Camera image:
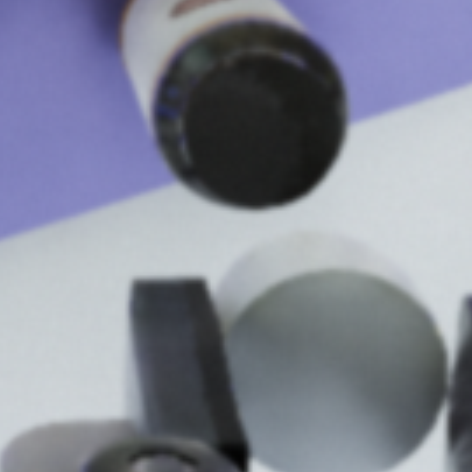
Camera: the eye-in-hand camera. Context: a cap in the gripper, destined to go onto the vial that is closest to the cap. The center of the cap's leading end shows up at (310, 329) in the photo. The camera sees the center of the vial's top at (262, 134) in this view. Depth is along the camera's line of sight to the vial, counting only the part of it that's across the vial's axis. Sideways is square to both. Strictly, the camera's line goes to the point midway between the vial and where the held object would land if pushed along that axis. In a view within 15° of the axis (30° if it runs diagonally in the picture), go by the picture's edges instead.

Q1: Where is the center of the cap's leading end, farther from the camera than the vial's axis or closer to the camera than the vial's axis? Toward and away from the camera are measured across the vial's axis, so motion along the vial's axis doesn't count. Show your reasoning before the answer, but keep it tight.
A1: Leading end at (310, 329), vial at (262, 134)
Gap along the axis ≈ 35.0 mm
Pushed straight on, it lands at (258, 228)
Its miss has a component of 81.1 px farther from the camera
Scale that way ≈ 8.2 px/mm
Offset = 81.1 / 8.2 = 9.9 mm
Final answer: Farther
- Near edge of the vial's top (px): (225, 67)
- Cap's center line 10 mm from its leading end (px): (326, 365)
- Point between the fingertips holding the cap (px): (312, 378)
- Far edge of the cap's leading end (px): (359, 416)
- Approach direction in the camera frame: [0.04, -0.21, 0.98]
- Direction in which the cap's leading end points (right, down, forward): [0.07, -0.20, 0.98]
